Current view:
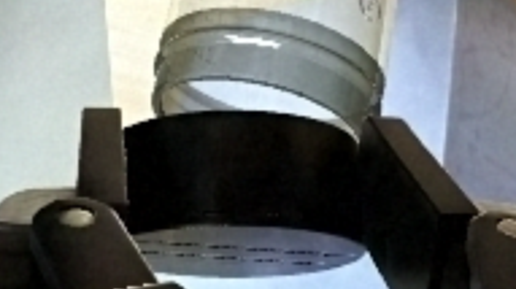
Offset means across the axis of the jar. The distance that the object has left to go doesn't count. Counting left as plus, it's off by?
4.4 mm
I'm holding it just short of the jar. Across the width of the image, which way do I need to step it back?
To the right.
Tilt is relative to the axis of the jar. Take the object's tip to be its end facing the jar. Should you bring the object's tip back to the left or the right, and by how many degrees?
The right, 14.1°
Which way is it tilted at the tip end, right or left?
left
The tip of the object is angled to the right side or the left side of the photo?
It is angled to the left side.
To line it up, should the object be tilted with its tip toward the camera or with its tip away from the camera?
Tilt it 4.0° with its tip away from the camera.
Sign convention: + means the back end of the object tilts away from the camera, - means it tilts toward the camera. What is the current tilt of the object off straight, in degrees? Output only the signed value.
+4.0
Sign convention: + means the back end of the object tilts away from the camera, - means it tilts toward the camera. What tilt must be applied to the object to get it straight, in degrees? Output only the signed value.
-4.0
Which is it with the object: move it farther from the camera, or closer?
Move it farther from the camera, 3.6 mm.
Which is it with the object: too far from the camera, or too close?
Too close to the camera, 3.6 mm.
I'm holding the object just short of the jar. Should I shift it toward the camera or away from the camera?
I should shift it away from the camera.
